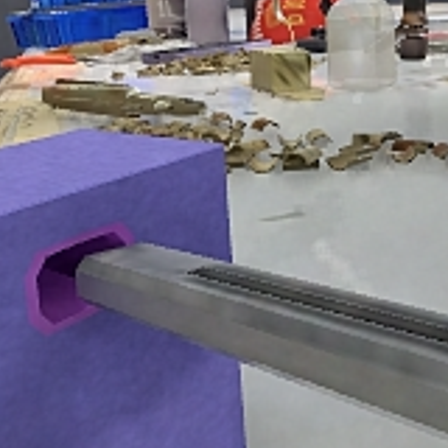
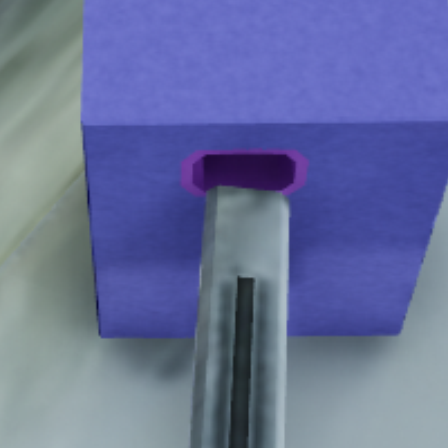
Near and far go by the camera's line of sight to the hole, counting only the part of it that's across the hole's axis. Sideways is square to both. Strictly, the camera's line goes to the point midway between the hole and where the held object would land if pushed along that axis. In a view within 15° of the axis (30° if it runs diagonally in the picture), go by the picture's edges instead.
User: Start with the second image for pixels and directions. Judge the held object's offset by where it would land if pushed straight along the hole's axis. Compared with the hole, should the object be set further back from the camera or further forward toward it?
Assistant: Further back
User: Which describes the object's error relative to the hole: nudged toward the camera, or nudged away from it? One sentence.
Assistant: It's nudged toward the camera.
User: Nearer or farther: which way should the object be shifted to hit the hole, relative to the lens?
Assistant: Farther
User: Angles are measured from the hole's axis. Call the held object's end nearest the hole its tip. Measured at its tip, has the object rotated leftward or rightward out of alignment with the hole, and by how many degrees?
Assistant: Rightward, 5°
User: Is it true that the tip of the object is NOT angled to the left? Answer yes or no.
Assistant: yes
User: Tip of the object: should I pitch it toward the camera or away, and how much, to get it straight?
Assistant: Toward, 4°
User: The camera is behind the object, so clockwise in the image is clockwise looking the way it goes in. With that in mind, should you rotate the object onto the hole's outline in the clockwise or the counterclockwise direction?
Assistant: Rotate it in the counterclockwise direction.
